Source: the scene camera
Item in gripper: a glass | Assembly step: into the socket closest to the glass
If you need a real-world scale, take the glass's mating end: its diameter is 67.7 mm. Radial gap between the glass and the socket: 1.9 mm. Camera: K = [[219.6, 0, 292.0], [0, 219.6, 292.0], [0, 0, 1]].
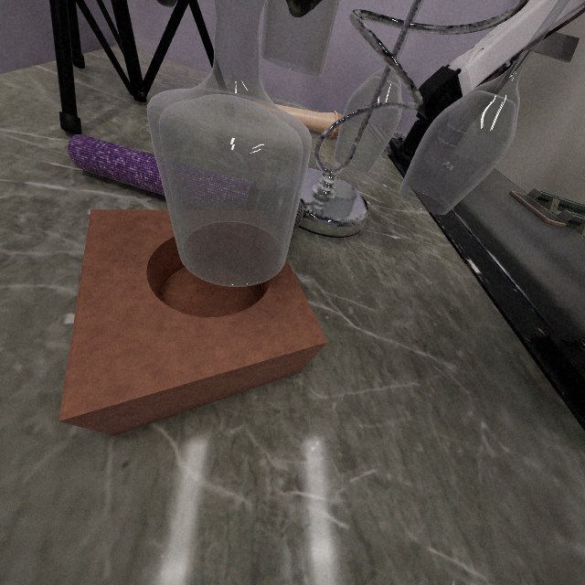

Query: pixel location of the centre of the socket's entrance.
x=214, y=267

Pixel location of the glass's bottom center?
x=235, y=249

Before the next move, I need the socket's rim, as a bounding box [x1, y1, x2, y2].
[146, 229, 271, 317]

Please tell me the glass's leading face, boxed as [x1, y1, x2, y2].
[179, 220, 285, 287]

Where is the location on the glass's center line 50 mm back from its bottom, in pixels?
x=236, y=169

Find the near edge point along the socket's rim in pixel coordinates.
x=210, y=317

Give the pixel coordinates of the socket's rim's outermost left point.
x=147, y=263

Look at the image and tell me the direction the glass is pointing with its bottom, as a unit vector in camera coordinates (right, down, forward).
[-0.20, 0.65, 0.74]

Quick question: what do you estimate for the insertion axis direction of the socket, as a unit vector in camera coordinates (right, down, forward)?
[-0.25, 0.59, 0.76]

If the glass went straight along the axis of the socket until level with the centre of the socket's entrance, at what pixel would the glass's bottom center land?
x=235, y=253

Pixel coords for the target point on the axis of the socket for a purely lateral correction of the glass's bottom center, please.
x=214, y=263

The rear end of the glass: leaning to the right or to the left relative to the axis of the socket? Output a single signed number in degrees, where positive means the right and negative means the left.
-3

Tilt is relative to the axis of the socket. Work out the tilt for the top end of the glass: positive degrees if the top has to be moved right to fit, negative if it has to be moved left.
+3°

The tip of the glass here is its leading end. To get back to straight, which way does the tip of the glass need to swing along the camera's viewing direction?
Away from the camera

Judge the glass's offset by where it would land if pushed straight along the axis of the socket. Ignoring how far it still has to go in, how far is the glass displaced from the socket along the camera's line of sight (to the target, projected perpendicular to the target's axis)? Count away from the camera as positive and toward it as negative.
+13.6 mm
